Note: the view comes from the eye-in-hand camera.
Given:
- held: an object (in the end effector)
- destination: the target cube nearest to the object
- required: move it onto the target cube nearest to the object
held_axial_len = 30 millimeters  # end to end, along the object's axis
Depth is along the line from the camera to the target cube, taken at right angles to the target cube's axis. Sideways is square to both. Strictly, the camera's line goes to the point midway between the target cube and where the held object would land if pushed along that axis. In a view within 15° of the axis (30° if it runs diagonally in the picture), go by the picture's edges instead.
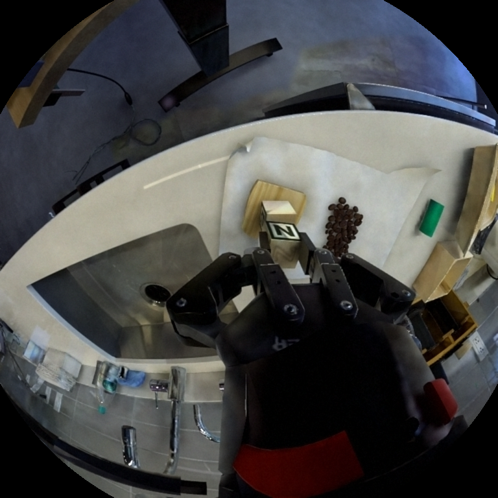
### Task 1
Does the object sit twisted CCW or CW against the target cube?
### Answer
It sits twisted 6.4° CW.

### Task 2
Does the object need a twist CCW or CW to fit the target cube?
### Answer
It needs a 6.4° twist CCW.

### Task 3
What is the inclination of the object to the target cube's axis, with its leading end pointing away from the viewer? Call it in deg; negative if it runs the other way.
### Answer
-0.5

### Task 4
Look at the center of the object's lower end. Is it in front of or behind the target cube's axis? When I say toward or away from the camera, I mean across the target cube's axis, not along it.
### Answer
behind

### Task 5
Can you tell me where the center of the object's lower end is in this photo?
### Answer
(276, 235)

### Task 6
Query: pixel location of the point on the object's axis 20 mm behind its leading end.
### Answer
(280, 247)

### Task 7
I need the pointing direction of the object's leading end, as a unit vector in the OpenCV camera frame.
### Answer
[-0.09, -0.61, 0.79]

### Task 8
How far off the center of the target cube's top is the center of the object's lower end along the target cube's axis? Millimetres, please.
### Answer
4 mm

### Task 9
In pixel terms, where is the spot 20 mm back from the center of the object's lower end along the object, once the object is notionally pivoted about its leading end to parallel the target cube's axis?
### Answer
(280, 247)

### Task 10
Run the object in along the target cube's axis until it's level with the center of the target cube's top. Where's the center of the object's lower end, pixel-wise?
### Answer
(275, 232)

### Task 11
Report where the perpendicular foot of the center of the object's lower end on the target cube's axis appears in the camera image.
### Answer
(280, 229)

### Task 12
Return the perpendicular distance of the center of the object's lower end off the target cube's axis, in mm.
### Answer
7
